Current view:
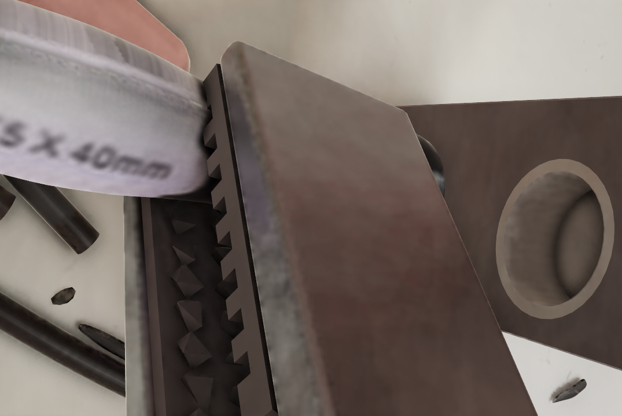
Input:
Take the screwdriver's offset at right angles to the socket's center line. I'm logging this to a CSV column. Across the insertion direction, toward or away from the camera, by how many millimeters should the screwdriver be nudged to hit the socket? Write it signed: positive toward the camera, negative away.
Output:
4.1
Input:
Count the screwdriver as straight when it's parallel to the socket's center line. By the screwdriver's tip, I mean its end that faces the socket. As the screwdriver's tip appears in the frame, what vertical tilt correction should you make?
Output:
Tip tilted up
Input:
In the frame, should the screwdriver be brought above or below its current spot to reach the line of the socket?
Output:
Below
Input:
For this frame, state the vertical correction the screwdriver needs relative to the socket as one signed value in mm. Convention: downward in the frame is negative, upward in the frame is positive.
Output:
-0.8 mm
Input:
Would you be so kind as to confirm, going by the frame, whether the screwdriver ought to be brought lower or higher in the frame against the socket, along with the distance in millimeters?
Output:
Lower, 0.8 mm
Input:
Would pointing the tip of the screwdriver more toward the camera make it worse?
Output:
No
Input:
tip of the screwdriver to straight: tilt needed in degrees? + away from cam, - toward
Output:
-8°
